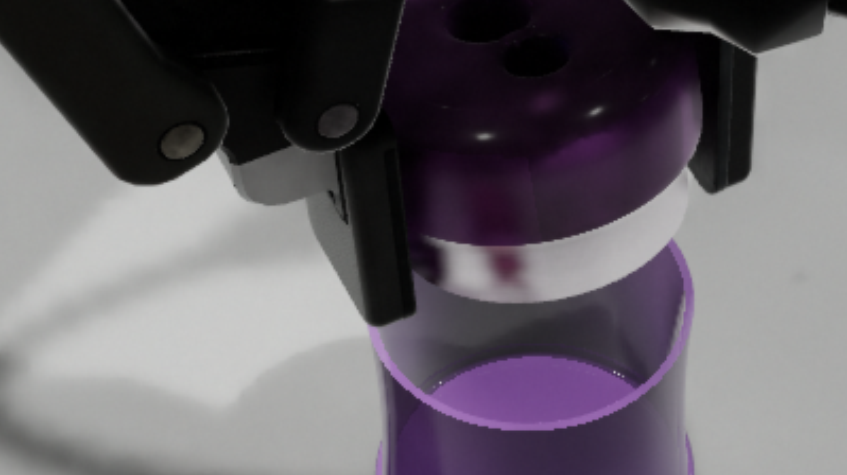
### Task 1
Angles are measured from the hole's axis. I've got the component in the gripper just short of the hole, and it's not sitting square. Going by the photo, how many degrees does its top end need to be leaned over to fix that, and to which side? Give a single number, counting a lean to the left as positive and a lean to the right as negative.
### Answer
-7°
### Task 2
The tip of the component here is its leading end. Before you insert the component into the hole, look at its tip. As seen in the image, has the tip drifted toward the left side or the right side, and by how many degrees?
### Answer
The right side, 7 degrees
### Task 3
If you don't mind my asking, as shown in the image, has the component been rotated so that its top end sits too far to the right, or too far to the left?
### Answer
Its top end sits 7° too far to the left.
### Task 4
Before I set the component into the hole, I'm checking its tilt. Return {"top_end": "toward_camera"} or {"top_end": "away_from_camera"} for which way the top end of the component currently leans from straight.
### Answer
{"top_end": "away_from_camera"}
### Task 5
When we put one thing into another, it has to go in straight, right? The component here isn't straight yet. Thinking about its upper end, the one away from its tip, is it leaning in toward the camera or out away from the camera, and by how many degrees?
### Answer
Out away from the camera, 11 degrees.
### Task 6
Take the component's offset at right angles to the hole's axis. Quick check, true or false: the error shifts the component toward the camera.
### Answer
False
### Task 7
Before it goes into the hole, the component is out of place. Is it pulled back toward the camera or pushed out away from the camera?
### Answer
Pushed out
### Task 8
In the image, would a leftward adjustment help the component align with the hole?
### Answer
Yes
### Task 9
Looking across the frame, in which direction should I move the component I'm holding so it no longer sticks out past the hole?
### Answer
To the left.
